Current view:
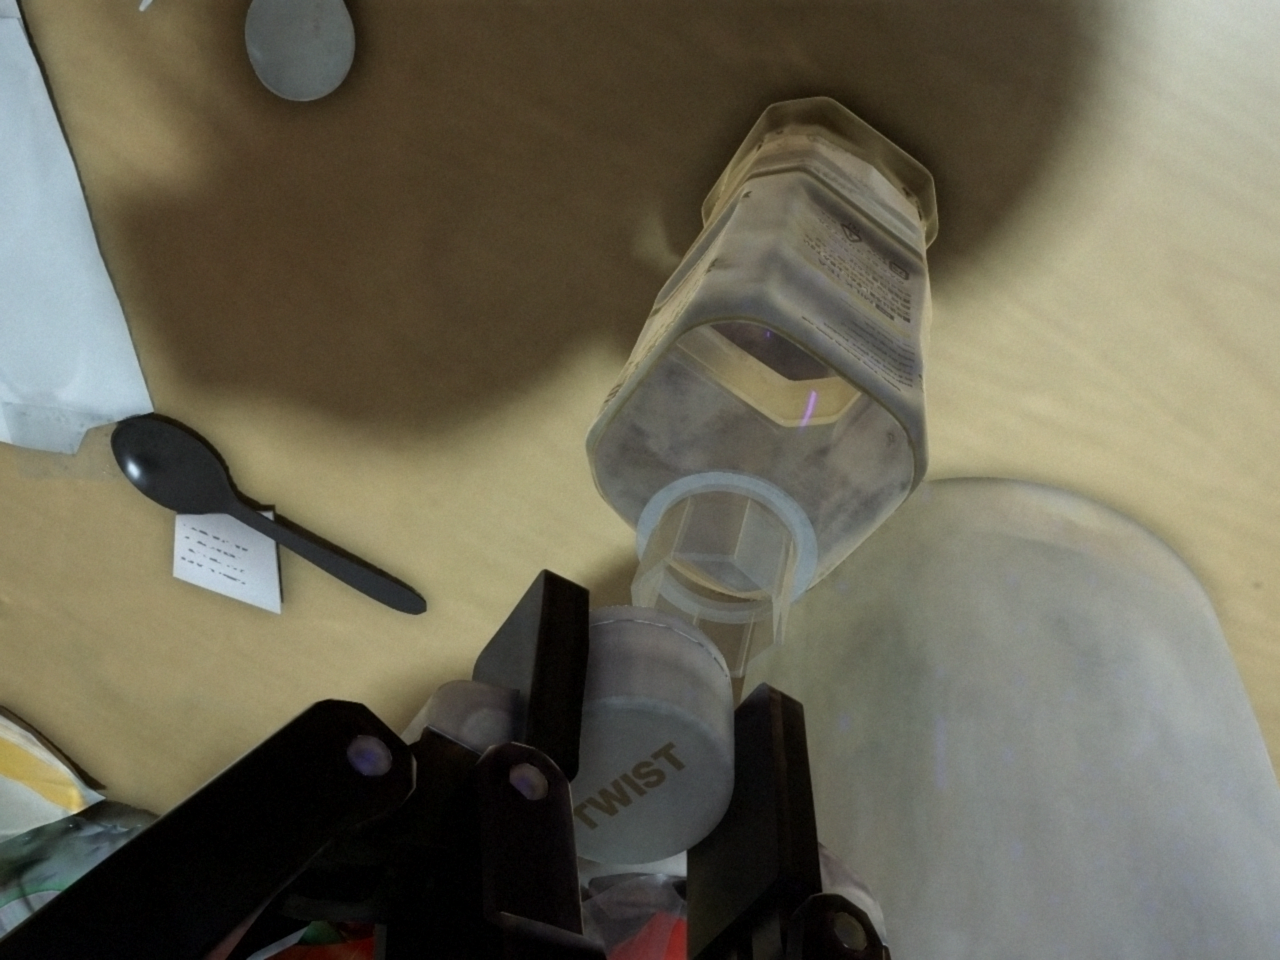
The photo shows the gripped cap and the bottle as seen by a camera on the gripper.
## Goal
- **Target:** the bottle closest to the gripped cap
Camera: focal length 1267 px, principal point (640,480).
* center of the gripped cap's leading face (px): (625,693)
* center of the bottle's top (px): (706,616)
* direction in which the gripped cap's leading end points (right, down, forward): [-0.02, -0.46, 0.89]
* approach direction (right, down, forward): [0.21, -0.50, 0.84]
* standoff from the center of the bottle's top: 22.6 mm
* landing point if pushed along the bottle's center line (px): (655,606)
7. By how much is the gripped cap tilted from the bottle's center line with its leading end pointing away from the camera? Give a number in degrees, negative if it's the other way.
6
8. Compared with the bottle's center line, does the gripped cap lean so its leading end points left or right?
left
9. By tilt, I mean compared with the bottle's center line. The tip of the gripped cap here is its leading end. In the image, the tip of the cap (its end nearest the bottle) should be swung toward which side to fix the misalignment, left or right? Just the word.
right
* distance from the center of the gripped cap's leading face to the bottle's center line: 8.7 mm
